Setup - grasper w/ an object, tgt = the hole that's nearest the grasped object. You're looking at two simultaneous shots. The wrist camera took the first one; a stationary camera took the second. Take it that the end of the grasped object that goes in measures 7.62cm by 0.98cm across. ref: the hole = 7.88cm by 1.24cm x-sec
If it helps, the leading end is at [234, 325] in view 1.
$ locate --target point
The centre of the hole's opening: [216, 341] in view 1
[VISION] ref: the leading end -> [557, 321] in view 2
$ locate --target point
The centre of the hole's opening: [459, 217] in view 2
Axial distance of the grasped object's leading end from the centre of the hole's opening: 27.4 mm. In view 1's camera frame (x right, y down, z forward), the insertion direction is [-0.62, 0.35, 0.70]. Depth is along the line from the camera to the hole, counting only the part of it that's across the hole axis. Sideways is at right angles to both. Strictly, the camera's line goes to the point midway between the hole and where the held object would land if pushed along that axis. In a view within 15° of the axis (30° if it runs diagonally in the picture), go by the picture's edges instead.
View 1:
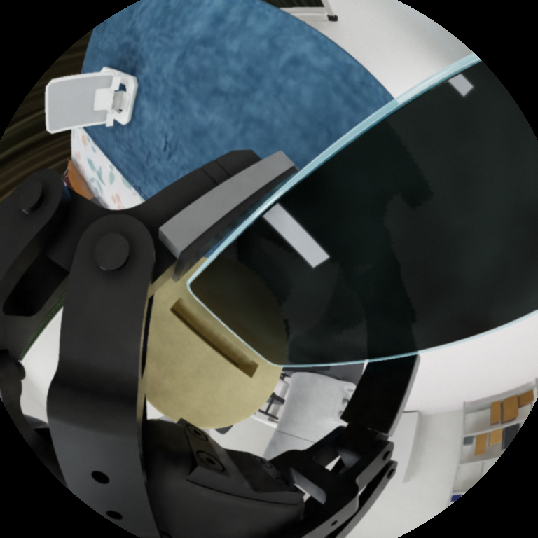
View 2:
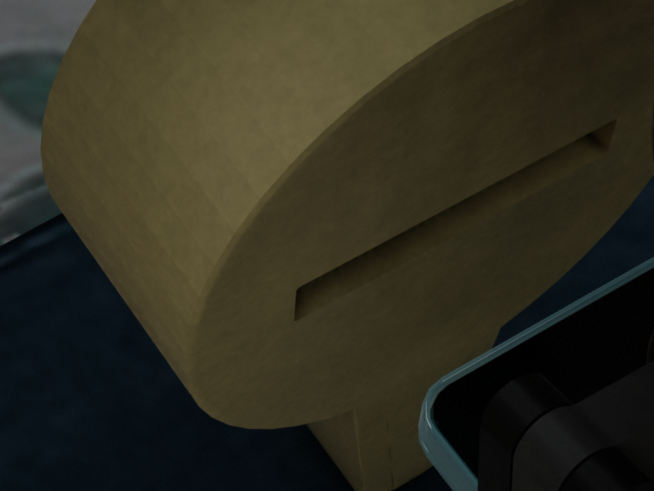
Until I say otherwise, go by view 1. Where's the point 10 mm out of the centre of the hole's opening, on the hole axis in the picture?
[222, 340]

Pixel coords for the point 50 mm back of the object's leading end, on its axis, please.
[292, 308]

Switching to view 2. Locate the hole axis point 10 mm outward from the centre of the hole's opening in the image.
[488, 253]

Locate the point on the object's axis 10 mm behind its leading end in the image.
[588, 357]

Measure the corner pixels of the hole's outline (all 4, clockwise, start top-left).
[296, 288], [617, 117], [607, 153], [293, 322]

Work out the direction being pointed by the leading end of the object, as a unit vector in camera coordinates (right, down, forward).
[-0.56, -0.70, 0.45]

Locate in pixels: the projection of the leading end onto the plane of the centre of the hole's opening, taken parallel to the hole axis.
[476, 223]

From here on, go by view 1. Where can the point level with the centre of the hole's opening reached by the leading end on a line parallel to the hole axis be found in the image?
[216, 330]

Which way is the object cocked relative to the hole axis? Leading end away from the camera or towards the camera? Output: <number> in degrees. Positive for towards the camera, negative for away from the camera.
-0.9

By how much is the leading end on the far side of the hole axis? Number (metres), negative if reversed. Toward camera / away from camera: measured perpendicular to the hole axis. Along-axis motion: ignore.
0.001

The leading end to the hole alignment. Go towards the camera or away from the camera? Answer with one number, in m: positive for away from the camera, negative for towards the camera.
-0.001

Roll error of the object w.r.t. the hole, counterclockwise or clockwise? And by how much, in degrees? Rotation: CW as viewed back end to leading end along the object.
Clockwise, 0.6°

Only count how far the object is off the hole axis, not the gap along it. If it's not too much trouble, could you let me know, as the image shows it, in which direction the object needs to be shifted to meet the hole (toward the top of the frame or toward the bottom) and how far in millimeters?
Toward the bottom of the frame, 8 mm

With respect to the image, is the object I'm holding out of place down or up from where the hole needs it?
up

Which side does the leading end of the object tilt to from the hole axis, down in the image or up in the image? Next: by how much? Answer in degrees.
Up, 0.3°
